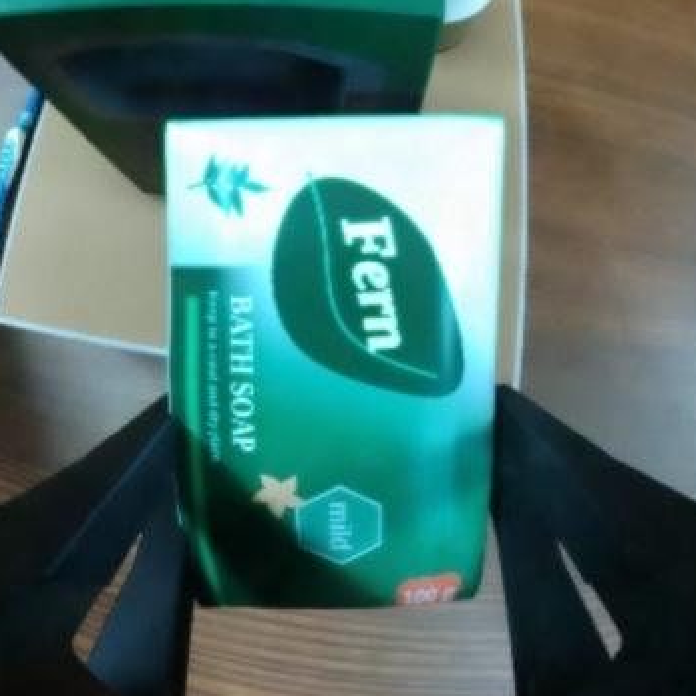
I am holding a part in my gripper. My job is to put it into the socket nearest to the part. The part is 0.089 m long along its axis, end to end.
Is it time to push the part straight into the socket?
Not yet. Swing the part's tail end 8.5° left and 11.2° to the near side, pivoting on its leading end. Move the part 26 mm left and 8 mm to the far side. Then guide it straight in.
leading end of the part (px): (336, 123)
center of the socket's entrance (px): (202, 86)
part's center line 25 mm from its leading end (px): (338, 266)
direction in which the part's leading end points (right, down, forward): [-0.01, -1.00, 0.03]
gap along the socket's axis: 7 mm
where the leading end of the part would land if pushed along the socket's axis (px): (340, 87)
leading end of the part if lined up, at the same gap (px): (195, 120)
